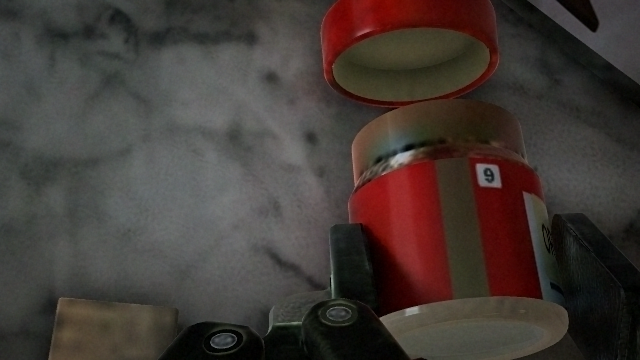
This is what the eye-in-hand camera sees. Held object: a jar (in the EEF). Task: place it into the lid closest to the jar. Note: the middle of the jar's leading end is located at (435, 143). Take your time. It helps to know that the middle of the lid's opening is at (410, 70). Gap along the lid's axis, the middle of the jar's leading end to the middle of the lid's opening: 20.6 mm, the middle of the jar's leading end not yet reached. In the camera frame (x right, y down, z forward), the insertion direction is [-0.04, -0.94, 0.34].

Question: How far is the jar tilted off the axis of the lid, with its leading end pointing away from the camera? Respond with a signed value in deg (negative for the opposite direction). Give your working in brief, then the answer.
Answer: If it were straight, the jar would be seen about 68° from end-on
It's seen about 62° from end-on
Its tail end leans 68 - 62 = 6° towards the camera, so its leading end points away from the camera
Final answer: +6

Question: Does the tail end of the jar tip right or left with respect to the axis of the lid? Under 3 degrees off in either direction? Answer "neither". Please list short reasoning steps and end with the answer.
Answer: Leading end at (435, 143)
30 mm back along its center line: (452, 261)
If it were straight, that would be at (447, 265)
The difference has a component of 4.7 px right
At about 4.51 px/mm, that's 4.7 / 4.51 = 1.0 mm
Its tail end leans asin(1.0 / 30) = 2° that way, so its leading end points left
Final answer: neither

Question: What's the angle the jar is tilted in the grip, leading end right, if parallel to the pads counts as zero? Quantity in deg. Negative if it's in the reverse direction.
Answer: 0

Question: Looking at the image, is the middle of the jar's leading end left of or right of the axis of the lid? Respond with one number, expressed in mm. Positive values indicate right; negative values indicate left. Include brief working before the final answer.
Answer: Leading end at (435, 143), lid at (410, 70)
Gap along the axis ≈ 20.6 mm
Pushed straight in, it lands at (428, 67)
Its miss has a component of 17.4 px right
Scale that way ≈ 4.05 px/mm
Offset = 17.4 / 4.05 = 4.3 mm
Final answer: +4.3

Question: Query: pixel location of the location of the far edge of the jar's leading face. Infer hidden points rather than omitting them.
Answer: (438, 179)

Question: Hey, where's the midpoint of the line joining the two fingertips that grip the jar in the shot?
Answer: (452, 253)

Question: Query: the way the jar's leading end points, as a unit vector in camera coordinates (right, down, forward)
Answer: [-0.06, -0.90, 0.44]
